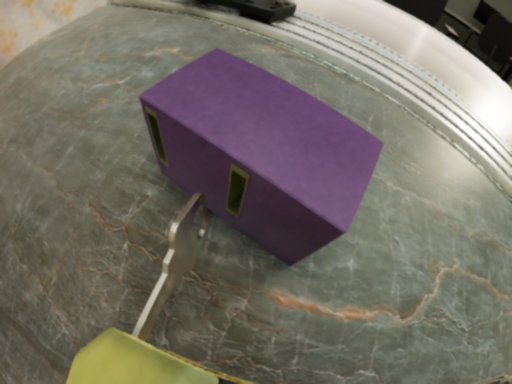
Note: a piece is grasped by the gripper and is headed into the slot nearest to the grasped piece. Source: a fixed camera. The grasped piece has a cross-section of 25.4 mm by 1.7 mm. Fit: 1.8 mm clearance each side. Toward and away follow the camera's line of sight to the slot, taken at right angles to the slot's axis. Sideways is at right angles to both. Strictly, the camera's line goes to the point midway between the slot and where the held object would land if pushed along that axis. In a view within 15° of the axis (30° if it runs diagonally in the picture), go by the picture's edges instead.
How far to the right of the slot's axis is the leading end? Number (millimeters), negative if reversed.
-4.6
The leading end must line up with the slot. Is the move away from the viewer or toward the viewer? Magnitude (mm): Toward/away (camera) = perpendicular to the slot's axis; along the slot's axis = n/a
Away, 4.9 mm
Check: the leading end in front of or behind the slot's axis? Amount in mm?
In front, 4.9 mm
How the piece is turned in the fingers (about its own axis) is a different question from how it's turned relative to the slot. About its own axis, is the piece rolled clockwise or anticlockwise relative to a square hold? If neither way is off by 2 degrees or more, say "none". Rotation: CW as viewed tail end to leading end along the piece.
Clockwise
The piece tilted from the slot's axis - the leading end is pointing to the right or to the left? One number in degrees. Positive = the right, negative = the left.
-11
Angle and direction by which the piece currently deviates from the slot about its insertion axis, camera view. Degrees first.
11° counterclockwise
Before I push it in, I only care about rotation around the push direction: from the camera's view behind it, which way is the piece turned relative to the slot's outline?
Counterclockwise
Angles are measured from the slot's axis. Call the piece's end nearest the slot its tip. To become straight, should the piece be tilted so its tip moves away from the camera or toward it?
It should be tilted so its tip moves toward the camera.
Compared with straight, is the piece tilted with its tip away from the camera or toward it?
It's tilted with its tip away from the camera.
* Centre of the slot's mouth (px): [235, 195]
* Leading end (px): [205, 209]
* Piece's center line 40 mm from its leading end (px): [144, 327]
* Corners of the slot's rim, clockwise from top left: [232, 169], [246, 179], [237, 214], [227, 207]
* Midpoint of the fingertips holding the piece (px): [112, 358]
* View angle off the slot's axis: 67 degrees
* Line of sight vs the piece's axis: 58 degrees
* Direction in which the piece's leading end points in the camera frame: [0.29, -0.70, 0.65]
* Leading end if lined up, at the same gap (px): [213, 221]
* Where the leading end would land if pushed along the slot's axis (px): [229, 182]
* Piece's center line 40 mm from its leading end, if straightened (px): [122, 307]
